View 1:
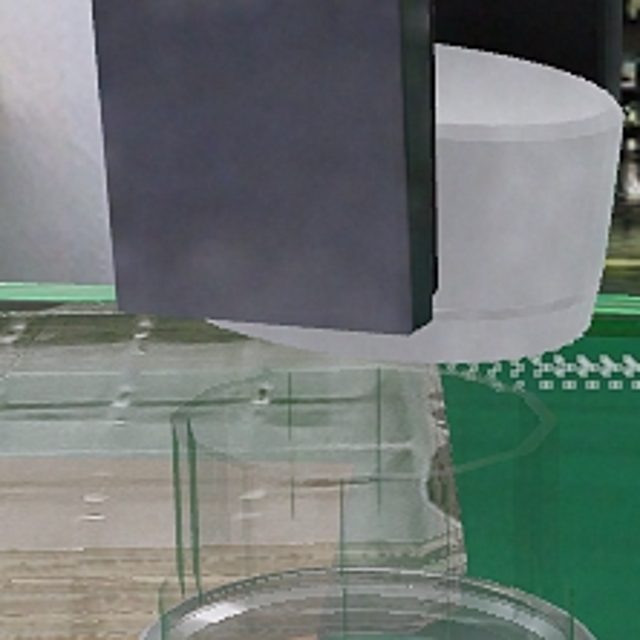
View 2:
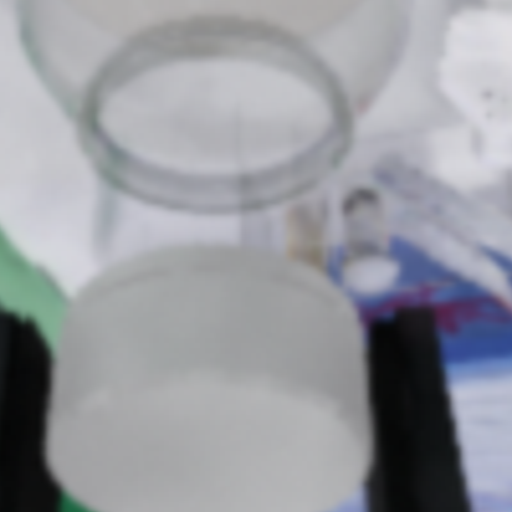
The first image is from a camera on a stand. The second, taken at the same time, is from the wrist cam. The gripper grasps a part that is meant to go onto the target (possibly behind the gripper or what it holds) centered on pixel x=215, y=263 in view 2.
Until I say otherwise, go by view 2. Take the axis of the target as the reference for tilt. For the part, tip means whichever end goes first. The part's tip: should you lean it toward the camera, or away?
toward
